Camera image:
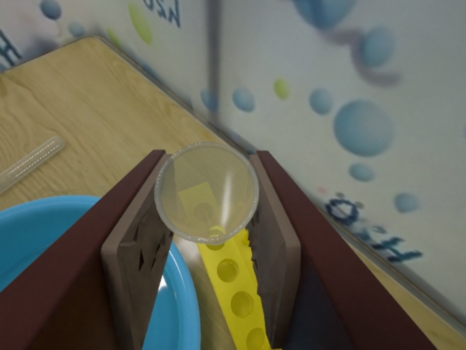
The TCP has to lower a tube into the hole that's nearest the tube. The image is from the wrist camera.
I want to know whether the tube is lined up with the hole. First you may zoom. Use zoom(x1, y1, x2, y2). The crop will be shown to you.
zoom(170, 190, 270, 290)
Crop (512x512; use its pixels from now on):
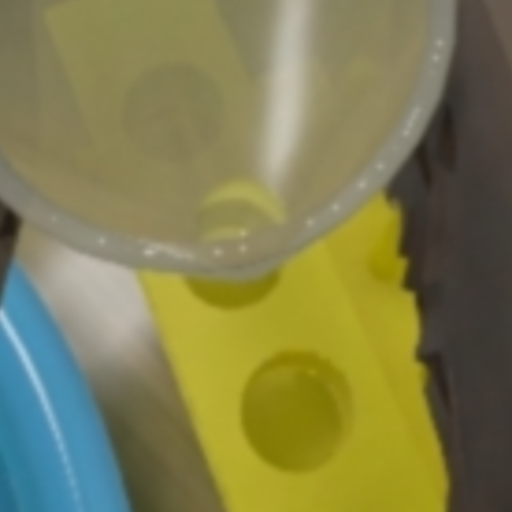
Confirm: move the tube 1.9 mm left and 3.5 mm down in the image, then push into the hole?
No. Swing the tube's top 11° up in the image, pivoting on its lower end. Then make that move, and push it straight in.
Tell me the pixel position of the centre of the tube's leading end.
(242, 229)
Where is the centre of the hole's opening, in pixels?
(232, 252)
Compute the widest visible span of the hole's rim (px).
112 px
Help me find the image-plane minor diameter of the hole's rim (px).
108 px
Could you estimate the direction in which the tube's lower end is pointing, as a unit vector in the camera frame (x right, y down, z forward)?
[-0.05, 0.29, 0.96]
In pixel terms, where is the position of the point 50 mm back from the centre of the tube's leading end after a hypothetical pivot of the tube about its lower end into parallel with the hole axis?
(249, 155)
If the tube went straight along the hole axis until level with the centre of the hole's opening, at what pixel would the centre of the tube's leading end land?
(242, 235)
